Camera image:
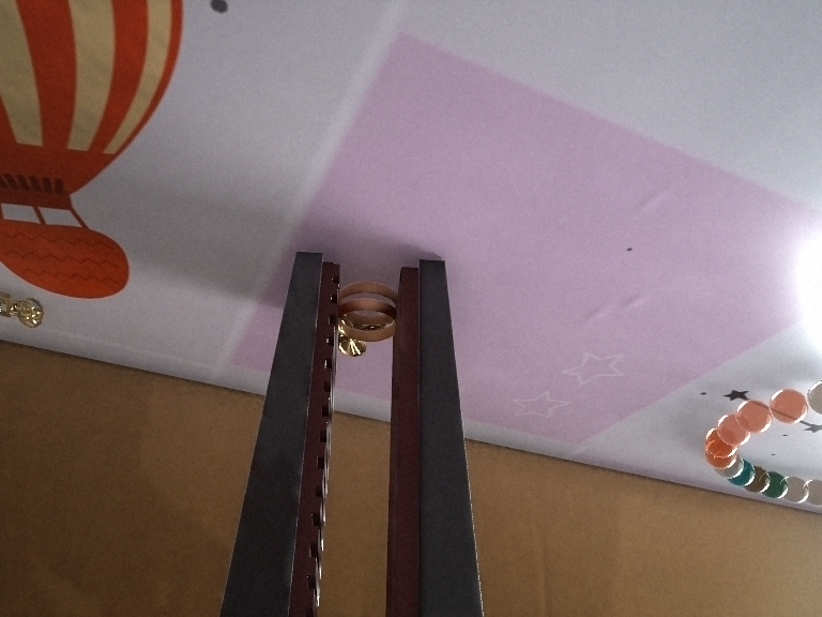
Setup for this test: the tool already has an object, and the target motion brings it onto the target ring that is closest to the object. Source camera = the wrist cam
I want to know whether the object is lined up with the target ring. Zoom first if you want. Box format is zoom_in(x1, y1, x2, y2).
zoom_in(330, 230, 450, 350)
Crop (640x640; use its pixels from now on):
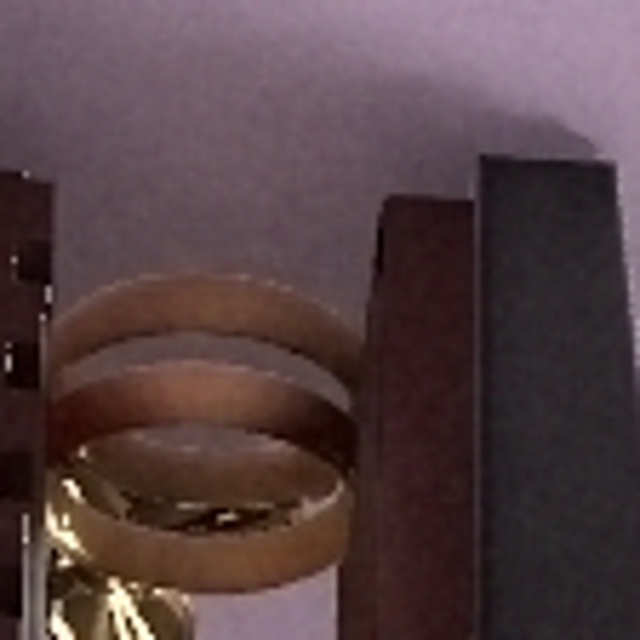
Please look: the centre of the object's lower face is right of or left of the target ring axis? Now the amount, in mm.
0.8 mm left
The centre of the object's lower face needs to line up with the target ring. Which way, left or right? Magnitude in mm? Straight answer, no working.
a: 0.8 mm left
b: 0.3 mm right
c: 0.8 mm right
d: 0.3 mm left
c
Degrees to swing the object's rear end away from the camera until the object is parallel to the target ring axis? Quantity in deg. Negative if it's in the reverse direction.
0.0
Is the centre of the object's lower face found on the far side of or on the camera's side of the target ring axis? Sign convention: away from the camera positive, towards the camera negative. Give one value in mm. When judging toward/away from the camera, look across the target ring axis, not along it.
0.3
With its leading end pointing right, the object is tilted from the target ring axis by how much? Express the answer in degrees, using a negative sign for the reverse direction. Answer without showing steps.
-1.4
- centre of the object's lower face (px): (191, 455)
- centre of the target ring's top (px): (215, 425)
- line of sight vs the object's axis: 57.7°
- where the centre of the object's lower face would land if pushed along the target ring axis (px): (193, 427)
